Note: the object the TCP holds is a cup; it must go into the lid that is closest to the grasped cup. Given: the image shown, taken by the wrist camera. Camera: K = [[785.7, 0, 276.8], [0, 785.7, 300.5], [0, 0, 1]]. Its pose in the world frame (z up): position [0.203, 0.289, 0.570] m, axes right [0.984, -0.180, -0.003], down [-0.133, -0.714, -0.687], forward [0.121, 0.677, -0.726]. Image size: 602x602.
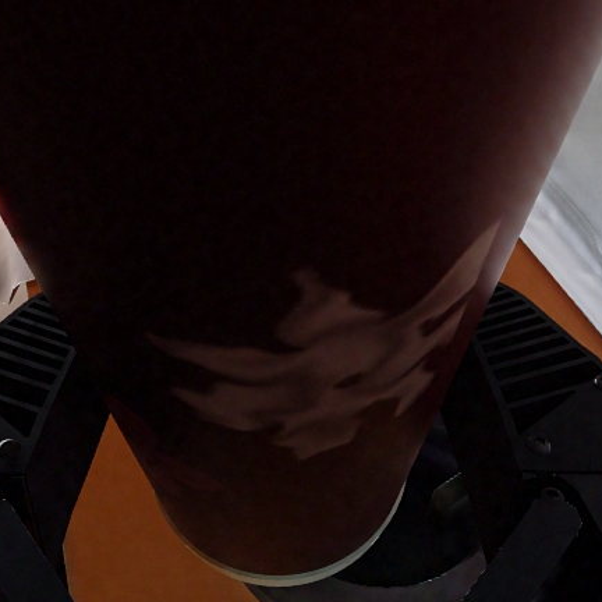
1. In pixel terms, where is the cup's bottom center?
(279, 465)
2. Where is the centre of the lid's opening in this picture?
(375, 462)
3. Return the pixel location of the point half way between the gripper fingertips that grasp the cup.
(276, 286)
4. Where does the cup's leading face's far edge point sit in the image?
(291, 363)
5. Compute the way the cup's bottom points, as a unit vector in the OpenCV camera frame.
[0.02, 0.58, 0.81]
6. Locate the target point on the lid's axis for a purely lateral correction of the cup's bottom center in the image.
(377, 448)
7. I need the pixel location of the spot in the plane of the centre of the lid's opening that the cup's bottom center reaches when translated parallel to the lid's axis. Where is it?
(279, 479)
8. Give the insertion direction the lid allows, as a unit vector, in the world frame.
[0.00, 0.00, -1.00]
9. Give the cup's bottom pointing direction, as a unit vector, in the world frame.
[0.04, 0.13, -0.99]
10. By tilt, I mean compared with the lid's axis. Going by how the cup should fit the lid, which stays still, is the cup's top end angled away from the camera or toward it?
The top end is angled 8 degrees toward the camera.
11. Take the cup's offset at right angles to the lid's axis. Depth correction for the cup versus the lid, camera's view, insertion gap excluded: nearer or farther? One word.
farther
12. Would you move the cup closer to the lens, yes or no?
No
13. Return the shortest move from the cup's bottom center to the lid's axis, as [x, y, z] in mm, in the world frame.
[27.3, 0.3, 0.0]
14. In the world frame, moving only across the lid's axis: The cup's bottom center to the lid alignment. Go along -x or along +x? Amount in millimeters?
+x, 27.3 mm
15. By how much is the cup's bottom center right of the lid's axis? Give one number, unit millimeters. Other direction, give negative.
-26.0
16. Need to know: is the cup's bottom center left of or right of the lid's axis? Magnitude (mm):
left, 26.0 mm
